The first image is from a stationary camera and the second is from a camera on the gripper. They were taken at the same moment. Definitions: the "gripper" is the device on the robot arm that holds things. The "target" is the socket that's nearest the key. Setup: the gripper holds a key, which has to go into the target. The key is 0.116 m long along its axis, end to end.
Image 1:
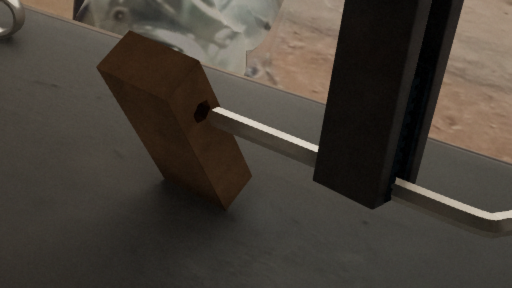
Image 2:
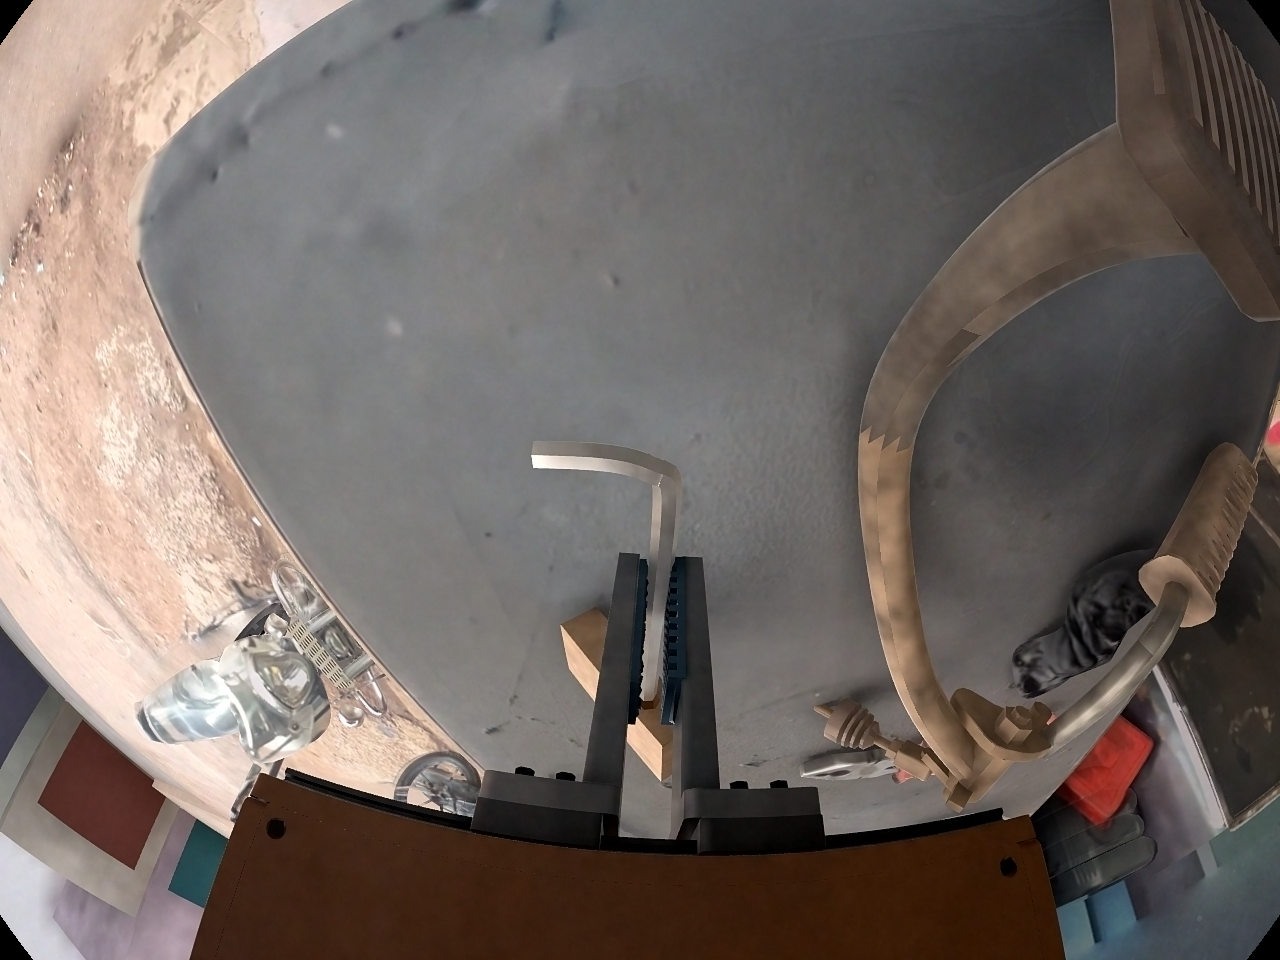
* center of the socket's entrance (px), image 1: (202,111)
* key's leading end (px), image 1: (215,116)
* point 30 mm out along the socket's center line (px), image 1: (267,142)
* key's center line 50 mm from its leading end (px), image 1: (326,162)
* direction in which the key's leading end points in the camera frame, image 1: [-0.76, -0.32, 0.57]
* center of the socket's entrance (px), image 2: (648,700)
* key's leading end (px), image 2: (647,693)
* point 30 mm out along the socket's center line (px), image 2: (648,656)
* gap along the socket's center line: 5.7 mm
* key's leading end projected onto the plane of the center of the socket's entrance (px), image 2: (647,701)
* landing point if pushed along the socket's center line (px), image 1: (203,110)
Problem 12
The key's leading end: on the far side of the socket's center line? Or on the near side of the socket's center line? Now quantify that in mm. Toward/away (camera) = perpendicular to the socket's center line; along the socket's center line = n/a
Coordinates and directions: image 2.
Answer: near side, 0.3 mm
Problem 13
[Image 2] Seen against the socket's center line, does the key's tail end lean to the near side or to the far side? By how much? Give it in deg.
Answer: near side, 4 degrees
